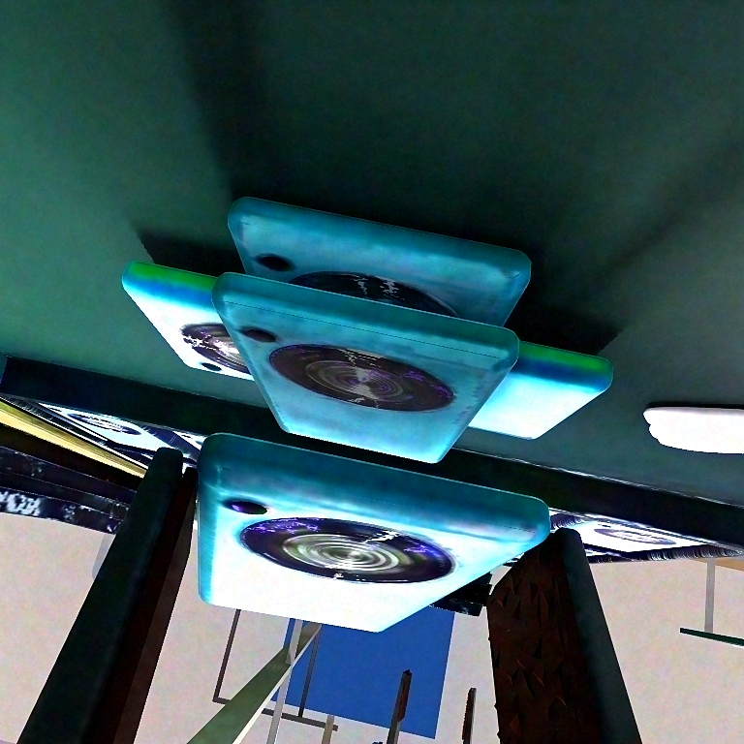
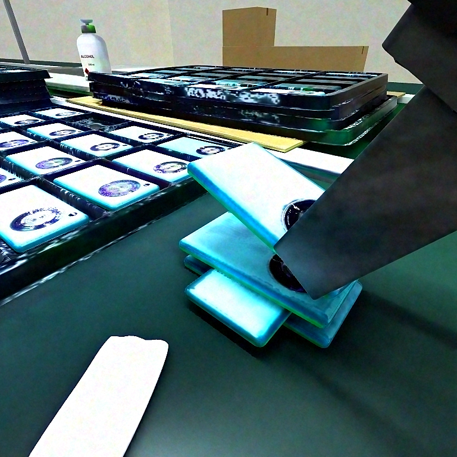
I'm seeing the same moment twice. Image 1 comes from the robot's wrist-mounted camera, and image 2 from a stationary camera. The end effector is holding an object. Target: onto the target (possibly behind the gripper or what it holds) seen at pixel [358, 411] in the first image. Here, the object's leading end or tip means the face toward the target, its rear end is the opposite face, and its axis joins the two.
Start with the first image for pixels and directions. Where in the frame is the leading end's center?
x=327, y=550

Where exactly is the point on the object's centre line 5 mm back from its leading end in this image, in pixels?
x=324, y=573

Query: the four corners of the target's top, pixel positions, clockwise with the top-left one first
x=208, y=306, x=512, y=369, x=437, y=466, x=280, y=432

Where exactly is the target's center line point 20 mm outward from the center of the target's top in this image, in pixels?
x=341, y=490

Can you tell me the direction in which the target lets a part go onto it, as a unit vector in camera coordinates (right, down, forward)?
[0.21, -0.93, 0.30]

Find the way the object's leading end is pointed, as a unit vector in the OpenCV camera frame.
[0.12, -0.84, 0.53]

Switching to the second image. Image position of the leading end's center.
x=280, y=206

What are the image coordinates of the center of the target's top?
x=265, y=250

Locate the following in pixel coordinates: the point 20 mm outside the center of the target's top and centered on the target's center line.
x=267, y=223

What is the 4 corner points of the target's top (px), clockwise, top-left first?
x=178, y=239, x=229, y=209, x=364, y=262, x=326, y=320

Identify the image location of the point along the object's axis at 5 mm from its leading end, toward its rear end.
x=283, y=199

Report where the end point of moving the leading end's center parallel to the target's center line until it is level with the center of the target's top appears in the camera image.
x=275, y=255

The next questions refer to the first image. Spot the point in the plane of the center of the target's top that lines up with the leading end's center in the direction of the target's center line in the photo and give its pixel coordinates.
x=360, y=404

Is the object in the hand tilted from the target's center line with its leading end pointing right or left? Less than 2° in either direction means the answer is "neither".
Left

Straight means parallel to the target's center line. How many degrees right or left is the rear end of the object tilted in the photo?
3.9° right.

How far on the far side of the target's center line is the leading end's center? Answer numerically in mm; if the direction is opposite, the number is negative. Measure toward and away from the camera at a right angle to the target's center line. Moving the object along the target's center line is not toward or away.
-7.6

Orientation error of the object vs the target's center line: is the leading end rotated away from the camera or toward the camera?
Away

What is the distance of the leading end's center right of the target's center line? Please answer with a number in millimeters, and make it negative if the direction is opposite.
0.1

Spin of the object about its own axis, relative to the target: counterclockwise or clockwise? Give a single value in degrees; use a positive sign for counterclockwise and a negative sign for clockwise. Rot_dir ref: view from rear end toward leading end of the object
-10.1

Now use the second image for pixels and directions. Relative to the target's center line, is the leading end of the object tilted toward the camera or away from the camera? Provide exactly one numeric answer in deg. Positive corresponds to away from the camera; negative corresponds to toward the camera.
11.0

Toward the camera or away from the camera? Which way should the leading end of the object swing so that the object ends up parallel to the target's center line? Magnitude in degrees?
11.0° toward

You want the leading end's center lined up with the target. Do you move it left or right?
Left

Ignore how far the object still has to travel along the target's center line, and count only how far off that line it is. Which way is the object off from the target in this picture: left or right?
right
